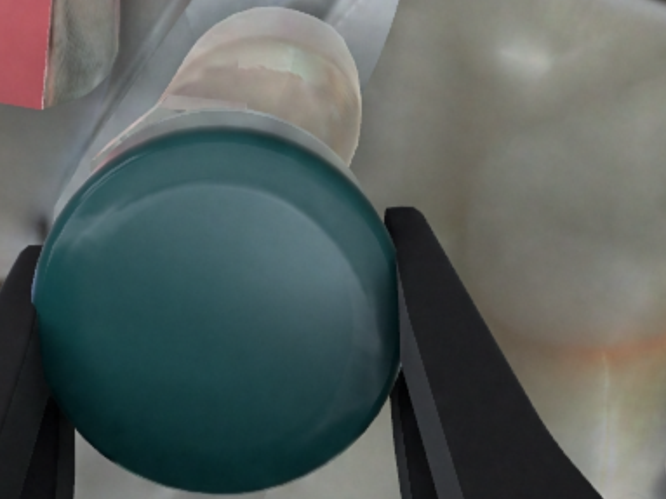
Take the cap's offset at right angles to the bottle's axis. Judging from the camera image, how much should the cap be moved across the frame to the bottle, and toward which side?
5 mm toward the left

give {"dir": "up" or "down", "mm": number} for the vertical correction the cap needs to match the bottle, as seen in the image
{"dir": "up", "mm": 1}

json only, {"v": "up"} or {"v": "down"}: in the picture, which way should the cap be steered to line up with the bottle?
{"v": "up"}

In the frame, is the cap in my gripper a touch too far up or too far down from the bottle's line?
down
